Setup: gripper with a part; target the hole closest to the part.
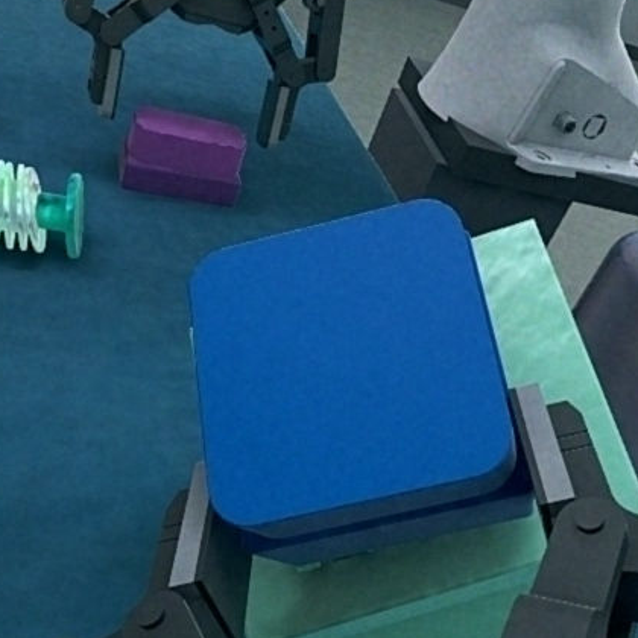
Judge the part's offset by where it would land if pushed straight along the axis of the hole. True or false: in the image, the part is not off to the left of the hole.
True
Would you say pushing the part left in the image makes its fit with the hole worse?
No
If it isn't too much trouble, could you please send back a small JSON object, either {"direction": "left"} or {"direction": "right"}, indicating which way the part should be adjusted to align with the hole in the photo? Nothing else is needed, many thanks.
{"direction": "left"}
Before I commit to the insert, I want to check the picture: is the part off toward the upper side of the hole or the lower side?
It's off toward the lower side in the picture.
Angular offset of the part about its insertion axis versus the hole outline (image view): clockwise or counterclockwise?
clockwise
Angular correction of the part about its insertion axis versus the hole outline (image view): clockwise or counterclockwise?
counterclockwise
